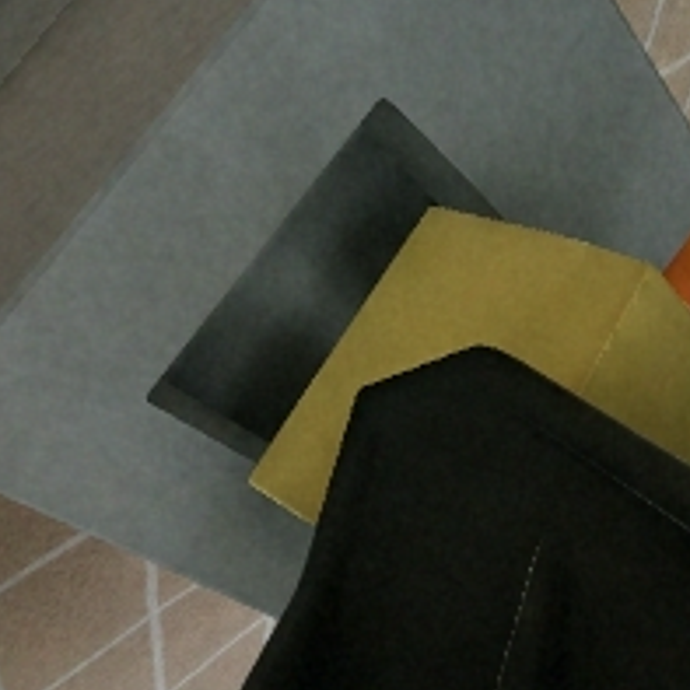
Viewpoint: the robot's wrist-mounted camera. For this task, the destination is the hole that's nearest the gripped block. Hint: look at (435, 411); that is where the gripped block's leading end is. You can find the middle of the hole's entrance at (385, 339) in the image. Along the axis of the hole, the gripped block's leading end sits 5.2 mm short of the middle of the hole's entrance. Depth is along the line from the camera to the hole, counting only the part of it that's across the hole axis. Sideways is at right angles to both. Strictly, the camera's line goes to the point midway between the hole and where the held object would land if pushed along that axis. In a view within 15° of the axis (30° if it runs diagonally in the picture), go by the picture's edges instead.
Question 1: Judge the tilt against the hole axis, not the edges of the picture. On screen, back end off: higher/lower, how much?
Higher, 8°
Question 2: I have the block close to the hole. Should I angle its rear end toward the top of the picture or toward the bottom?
Bottom
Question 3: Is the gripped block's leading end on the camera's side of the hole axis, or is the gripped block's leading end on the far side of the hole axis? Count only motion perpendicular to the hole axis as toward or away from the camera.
Far side
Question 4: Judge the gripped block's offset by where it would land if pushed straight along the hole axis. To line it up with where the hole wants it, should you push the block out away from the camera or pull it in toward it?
Pull in
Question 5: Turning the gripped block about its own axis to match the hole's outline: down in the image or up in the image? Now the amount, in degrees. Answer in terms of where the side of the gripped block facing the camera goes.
0°
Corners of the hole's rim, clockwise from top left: (387, 88), (571, 294), (383, 541), (142, 397)
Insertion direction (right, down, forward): [-0.62, -0.39, 0.68]
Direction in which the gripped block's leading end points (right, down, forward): [-0.69, -0.27, 0.67]
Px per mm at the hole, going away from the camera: 6.8
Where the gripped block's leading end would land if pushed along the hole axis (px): (411, 394)
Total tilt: 8°
